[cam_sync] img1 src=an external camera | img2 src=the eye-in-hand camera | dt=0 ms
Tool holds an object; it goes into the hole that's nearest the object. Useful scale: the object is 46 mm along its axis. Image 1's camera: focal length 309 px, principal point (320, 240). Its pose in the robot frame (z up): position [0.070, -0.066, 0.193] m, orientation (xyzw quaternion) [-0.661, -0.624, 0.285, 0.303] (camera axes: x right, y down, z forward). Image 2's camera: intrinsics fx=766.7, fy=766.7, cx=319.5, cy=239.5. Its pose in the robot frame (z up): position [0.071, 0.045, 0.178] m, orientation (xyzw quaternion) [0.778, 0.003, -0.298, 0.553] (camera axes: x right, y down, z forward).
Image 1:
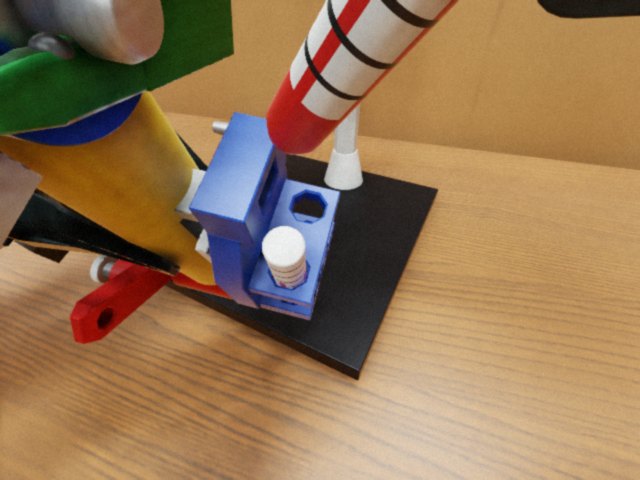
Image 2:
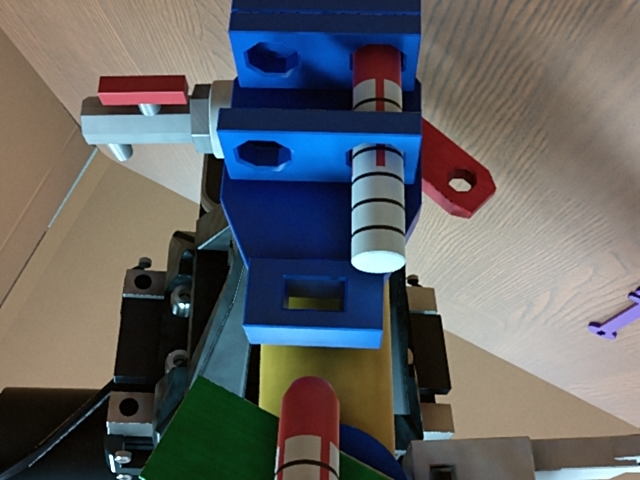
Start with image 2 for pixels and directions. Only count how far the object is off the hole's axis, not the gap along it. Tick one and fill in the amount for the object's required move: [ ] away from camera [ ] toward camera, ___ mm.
Away from camera, 0.6 mm

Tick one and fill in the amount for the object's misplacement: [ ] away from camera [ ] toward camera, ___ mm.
Toward camera, 0.6 mm

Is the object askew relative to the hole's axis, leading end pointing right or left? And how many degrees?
Right, 1 degree

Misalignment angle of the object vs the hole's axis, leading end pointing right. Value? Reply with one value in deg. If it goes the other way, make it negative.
1

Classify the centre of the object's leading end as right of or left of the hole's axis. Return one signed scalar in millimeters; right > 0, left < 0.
10.0

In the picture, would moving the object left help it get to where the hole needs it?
Yes

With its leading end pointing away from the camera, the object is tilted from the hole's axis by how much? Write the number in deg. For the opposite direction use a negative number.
27

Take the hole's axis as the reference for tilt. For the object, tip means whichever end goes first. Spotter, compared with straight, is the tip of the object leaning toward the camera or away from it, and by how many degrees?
Away from the camera, 27°
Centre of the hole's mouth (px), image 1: (308, 206)
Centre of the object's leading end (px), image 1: (288, 135)
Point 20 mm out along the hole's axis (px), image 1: (307, 166)
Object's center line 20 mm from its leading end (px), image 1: (361, 35)
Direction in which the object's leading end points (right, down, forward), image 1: [-0.46, 0.21, 0.86]
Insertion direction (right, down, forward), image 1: [-0.03, 0.37, 0.93]
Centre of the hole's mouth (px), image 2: (264, 155)
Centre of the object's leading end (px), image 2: (310, 389)
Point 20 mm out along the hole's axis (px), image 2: (256, 258)
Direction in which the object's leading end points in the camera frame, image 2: [0.03, -0.64, 0.77]
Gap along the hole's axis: 41.8 mm
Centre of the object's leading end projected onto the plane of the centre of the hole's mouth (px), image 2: (319, 157)
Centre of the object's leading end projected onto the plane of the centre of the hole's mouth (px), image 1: (298, 236)
